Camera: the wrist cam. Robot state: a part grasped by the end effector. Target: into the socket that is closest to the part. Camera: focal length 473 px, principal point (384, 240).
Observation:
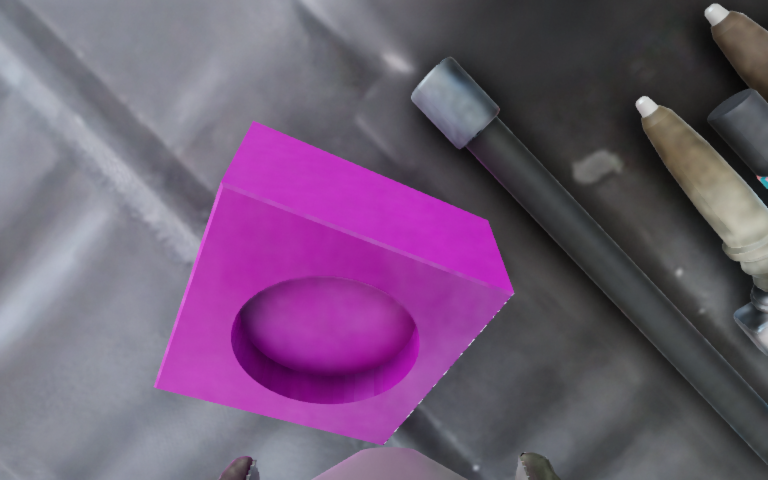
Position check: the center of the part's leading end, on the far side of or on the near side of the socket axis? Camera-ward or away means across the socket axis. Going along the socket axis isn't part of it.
Far side
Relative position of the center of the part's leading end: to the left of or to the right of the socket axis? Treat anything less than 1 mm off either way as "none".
Right
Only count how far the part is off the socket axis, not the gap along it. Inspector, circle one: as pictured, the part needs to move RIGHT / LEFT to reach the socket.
Left
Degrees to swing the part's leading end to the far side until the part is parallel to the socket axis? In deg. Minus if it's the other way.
22.6
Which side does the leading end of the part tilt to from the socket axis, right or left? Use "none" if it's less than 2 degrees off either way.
none
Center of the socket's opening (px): (326, 347)
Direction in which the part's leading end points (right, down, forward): [-0.01, -0.85, 0.52]
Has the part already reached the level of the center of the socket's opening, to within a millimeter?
No
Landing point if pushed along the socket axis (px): (385, 353)
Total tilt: 22.6 degrees
